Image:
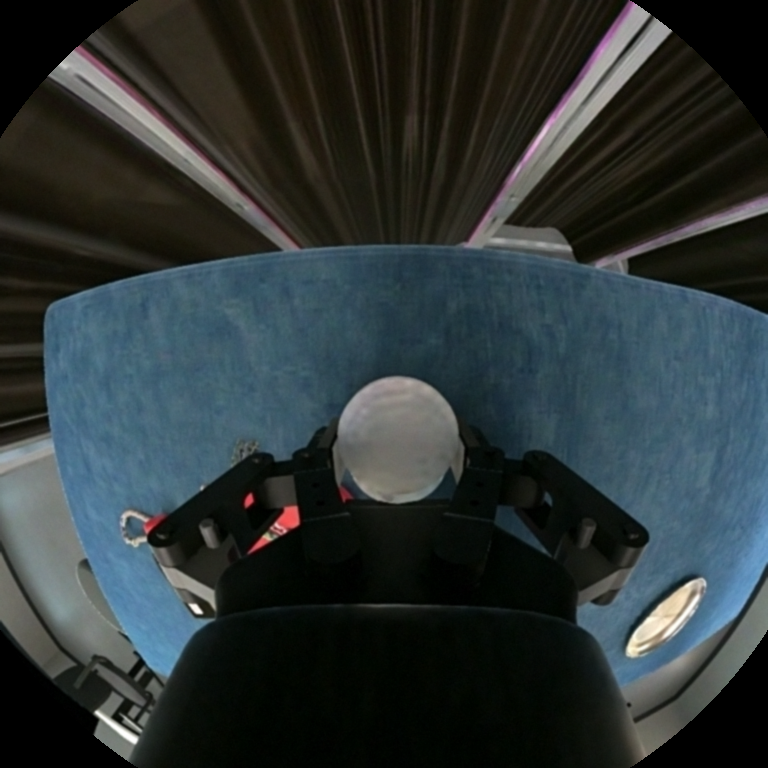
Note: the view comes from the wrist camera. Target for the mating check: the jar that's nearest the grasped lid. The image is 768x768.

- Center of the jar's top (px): (398, 460)
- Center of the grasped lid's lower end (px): (398, 433)
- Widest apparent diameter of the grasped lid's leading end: 114 px
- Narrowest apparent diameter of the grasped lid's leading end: 109 px
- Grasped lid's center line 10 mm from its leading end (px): (398, 440)
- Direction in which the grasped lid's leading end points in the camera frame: [0.05, -0.12, 0.99]
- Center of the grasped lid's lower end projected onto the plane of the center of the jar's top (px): (398, 430)
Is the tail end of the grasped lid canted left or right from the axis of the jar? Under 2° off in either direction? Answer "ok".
ok
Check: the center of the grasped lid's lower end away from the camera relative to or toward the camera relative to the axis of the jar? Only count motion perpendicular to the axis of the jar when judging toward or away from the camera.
Toward
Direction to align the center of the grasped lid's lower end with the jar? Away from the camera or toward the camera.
Away
